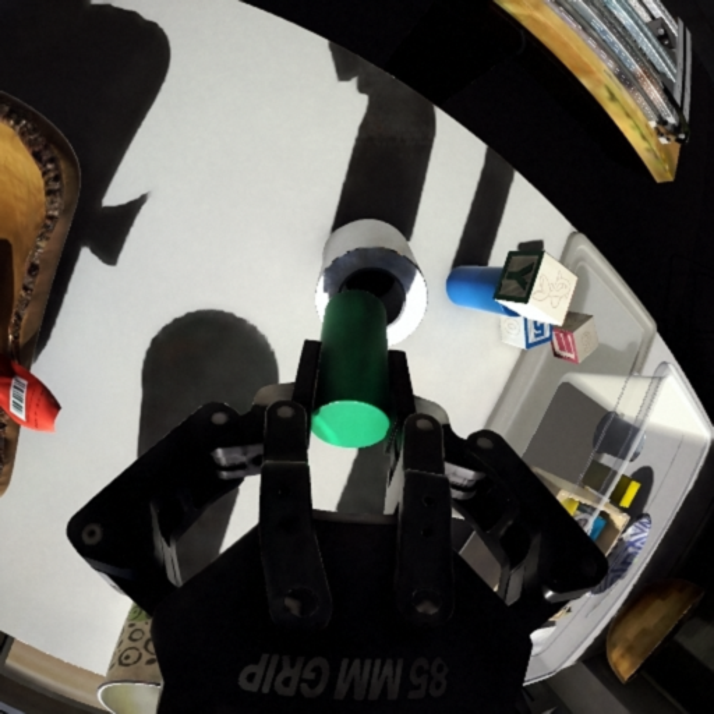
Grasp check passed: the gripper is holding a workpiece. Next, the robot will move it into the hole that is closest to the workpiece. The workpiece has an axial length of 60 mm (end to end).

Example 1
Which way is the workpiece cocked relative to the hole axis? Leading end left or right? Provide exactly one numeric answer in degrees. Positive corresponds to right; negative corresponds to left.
3

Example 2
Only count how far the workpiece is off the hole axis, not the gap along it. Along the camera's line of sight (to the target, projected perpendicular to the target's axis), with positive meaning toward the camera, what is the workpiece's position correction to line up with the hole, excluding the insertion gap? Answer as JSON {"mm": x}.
{"mm": 4.3}

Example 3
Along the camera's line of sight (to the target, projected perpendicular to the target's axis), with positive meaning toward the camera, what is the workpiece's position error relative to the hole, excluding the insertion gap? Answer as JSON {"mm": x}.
{"mm": -4.3}

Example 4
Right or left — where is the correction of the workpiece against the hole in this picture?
Right

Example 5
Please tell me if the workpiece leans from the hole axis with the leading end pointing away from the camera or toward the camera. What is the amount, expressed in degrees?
Toward, 11°

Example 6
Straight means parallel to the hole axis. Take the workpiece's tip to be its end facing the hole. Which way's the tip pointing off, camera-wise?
Toward the camera.

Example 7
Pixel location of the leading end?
(355, 315)

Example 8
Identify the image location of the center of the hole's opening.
(371, 301)

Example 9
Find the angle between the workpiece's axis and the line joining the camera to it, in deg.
38°

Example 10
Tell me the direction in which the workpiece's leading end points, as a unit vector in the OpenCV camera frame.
[0.03, -0.70, 0.71]

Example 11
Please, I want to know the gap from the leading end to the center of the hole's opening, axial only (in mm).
5.7 mm

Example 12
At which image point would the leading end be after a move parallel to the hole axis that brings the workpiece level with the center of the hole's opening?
(355, 310)

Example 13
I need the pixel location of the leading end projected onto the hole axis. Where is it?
(372, 306)
